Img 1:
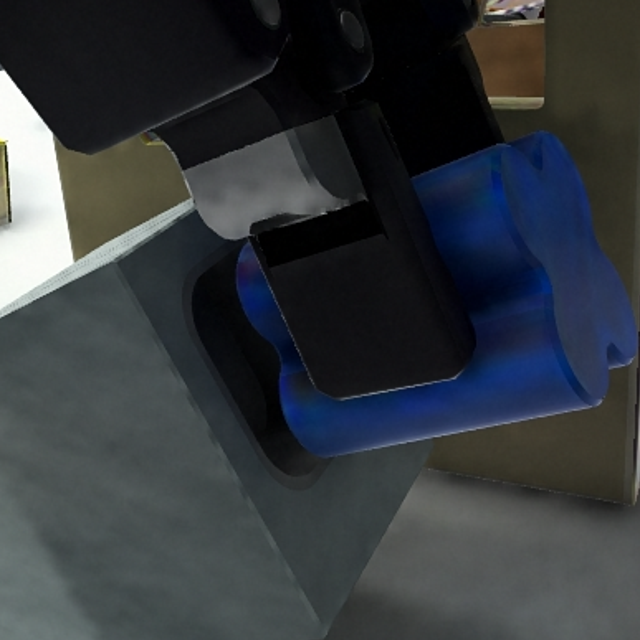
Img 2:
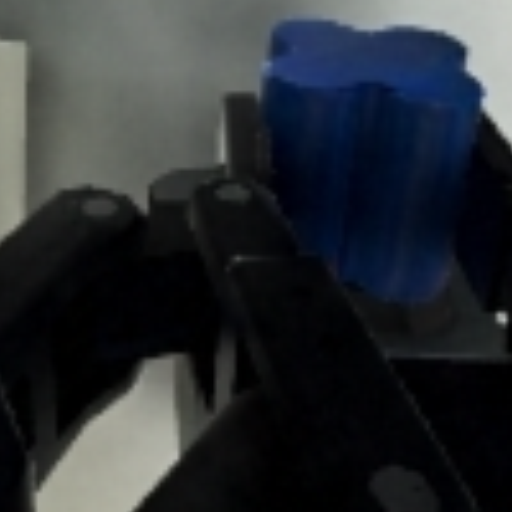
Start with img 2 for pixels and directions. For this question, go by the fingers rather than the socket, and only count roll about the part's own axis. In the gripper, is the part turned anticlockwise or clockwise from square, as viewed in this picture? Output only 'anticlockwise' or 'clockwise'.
clockwise

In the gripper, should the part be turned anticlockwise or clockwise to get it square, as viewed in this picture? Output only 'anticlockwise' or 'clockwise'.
anticlockwise

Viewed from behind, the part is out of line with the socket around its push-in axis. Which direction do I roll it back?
Counterclockwise

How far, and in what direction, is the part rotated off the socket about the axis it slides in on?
10 degrees clockwise

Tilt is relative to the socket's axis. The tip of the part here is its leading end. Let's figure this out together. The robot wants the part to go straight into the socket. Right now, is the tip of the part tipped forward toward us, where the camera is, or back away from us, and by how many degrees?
Forward toward us, 4 degrees.

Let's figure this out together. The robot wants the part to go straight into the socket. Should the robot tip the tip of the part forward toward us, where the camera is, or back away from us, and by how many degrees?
Back away from us, 4 degrees.
